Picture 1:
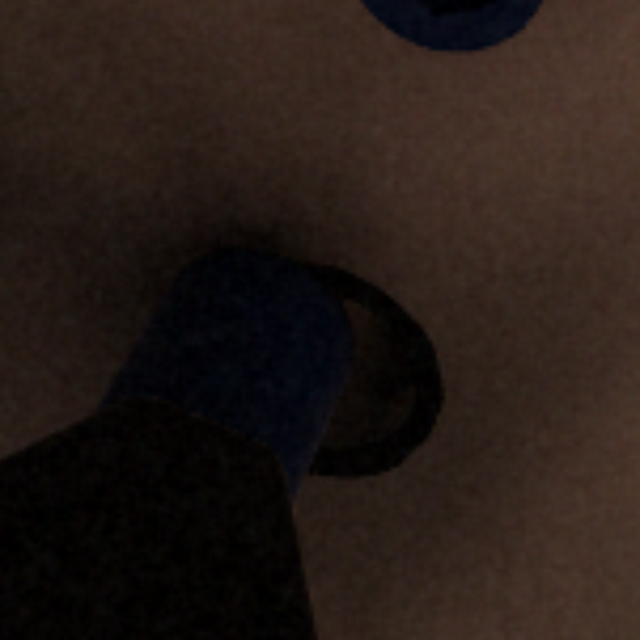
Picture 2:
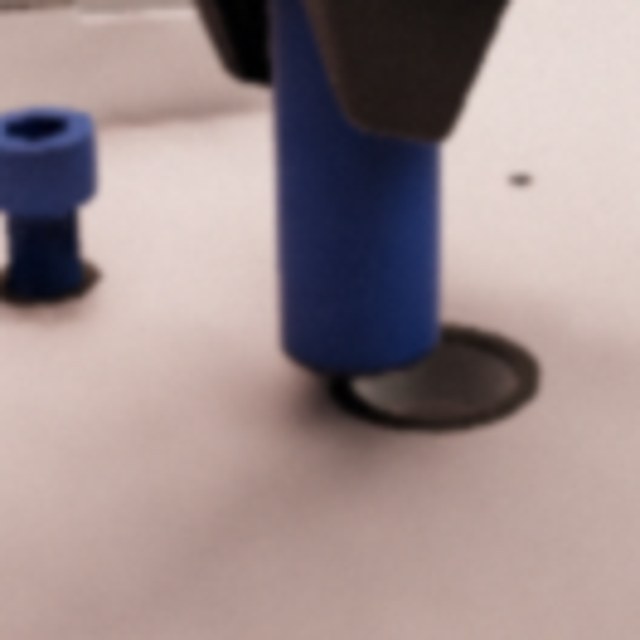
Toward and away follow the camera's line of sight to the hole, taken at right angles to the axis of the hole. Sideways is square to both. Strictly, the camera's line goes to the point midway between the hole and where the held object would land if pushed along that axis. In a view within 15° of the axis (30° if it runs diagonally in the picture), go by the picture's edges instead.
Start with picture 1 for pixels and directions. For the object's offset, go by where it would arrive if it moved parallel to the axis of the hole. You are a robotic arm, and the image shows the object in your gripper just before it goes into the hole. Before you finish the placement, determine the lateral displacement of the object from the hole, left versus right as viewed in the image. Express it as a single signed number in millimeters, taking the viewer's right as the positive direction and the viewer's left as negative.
-5.8 mm
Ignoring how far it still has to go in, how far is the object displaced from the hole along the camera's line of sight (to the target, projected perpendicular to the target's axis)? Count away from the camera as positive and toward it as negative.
-5.2 mm
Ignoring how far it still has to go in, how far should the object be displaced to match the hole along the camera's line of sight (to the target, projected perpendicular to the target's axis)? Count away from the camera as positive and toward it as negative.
+5.2 mm
